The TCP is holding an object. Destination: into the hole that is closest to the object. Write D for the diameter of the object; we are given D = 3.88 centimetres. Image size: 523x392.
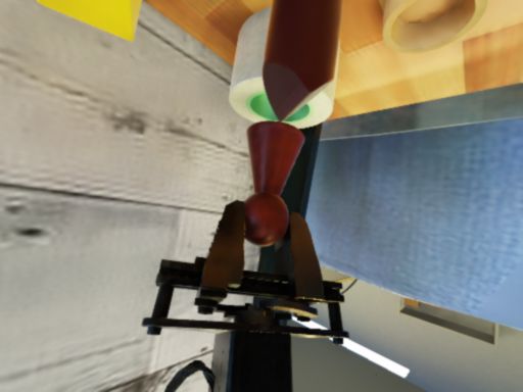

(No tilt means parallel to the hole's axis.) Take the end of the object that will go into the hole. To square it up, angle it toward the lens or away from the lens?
Toward the lens
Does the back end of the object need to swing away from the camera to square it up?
Yes
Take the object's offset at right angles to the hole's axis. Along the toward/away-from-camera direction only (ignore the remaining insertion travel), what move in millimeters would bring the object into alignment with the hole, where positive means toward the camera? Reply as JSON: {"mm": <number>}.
{"mm": -4}
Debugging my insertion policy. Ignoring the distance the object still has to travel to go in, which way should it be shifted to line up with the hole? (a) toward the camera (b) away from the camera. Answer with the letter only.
b
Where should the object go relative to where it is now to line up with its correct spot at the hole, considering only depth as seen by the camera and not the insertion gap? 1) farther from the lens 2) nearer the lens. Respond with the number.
1
